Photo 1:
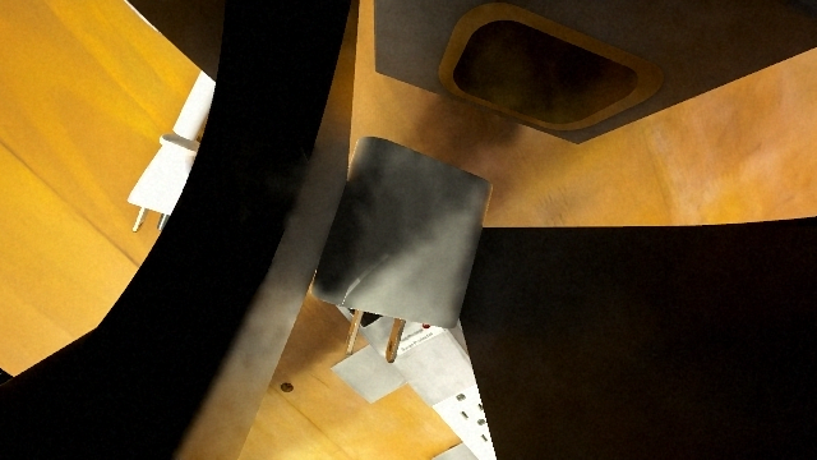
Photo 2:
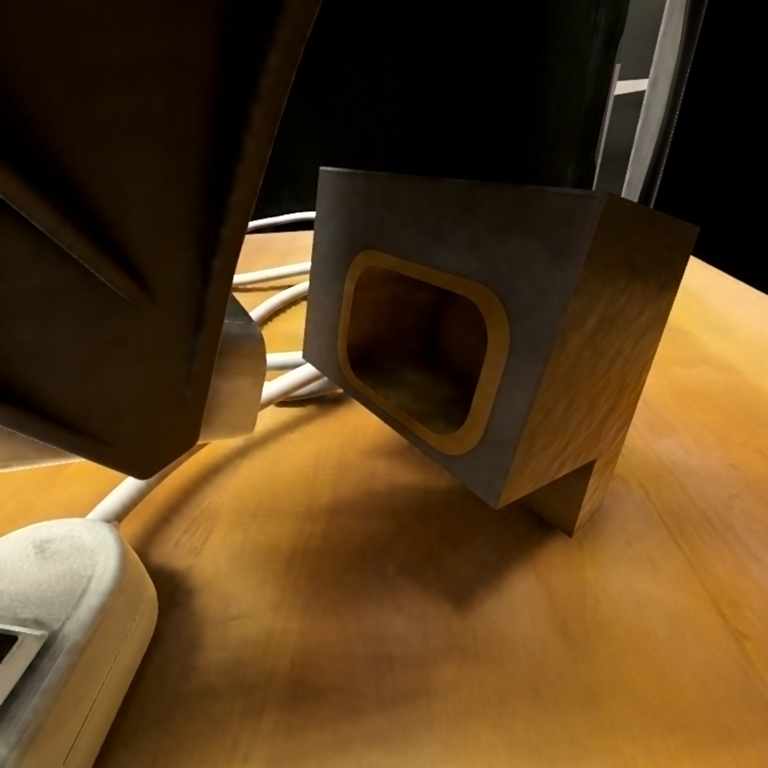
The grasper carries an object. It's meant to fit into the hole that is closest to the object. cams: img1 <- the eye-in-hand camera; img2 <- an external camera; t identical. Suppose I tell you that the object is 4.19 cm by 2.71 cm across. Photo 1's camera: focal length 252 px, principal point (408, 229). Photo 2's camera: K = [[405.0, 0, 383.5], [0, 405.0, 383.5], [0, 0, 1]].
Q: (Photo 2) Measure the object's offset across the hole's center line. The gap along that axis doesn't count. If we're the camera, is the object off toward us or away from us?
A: away from us
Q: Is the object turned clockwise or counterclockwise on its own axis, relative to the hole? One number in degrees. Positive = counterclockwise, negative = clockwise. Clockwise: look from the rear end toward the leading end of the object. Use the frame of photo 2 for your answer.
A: -8
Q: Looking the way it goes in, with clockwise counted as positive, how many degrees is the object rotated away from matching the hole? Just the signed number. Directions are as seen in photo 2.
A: +8
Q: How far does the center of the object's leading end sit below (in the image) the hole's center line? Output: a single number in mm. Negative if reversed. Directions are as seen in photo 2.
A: -1.7
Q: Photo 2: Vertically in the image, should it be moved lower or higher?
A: Lower
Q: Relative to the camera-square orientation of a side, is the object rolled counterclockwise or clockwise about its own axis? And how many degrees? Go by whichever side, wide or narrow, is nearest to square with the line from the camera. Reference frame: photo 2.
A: 29 deg clockwise
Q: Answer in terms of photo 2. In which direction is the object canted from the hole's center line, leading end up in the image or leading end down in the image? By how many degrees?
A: 4 deg down
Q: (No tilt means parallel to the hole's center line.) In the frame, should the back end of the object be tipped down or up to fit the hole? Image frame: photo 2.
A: down
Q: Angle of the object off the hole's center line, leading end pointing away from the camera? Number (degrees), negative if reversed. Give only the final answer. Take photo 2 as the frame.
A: 1
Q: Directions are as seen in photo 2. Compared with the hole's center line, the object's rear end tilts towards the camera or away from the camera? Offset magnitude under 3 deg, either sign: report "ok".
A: ok
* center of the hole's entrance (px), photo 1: (534, 83)
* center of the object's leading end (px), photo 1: (421, 171)
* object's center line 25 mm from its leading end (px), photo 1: (399, 249)
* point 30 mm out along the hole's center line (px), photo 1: (507, 181)
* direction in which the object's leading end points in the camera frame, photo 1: [0.28, -0.96, 0.09]
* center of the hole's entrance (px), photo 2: (403, 345)
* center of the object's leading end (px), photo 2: (228, 351)
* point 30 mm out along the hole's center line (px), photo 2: (286, 355)
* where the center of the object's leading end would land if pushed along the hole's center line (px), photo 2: (344, 342)
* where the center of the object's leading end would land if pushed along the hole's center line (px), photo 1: (450, 71)
